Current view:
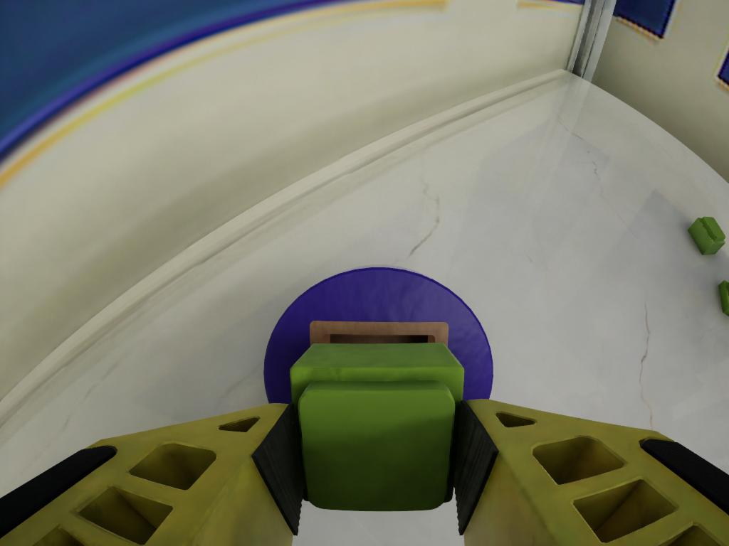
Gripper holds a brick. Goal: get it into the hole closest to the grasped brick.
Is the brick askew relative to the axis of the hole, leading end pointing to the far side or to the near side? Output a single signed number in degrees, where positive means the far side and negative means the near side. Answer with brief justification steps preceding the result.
If it were straight, the brick would be seen about 27° from end-on
It's seen about 24° from end-on
Its rear end leans 27 - 24 = 3° to the near side, so its leading end points to the far side
Answer: +3
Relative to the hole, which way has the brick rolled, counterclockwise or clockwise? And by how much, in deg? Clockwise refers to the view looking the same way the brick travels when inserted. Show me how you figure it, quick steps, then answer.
Across its leading end, its midline runs from [313, 404] to [443, 404]
Matched to the hole, that would run from [313, 403] to [443, 405]
So it's rolled about 1° counterclockwise
Answer: counterclockwise, 1°
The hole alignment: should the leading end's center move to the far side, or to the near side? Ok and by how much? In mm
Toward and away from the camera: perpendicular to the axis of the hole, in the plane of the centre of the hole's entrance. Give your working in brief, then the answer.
Leading end at [378, 405], hole at [378, 386]
Gap along the axis ≈ 20.8 mm
Pushed straight in, it lands at [378, 375]
Its miss has a component of 11.9 px to the near side
Scale that way ≈ 2.99 px/mm
Offset = 11.9 / 2.99 = 4.0 mm
Answer: far side, 4.0 mm
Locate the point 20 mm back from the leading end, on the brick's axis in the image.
[376, 447]
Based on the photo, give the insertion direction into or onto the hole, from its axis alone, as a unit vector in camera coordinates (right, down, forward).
[0.05, -0.07, 1.00]
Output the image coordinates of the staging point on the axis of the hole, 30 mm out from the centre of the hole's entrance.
[377, 439]
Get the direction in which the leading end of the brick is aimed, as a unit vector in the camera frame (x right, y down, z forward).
[0.05, -0.02, 1.00]
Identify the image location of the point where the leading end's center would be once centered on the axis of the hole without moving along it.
[377, 419]
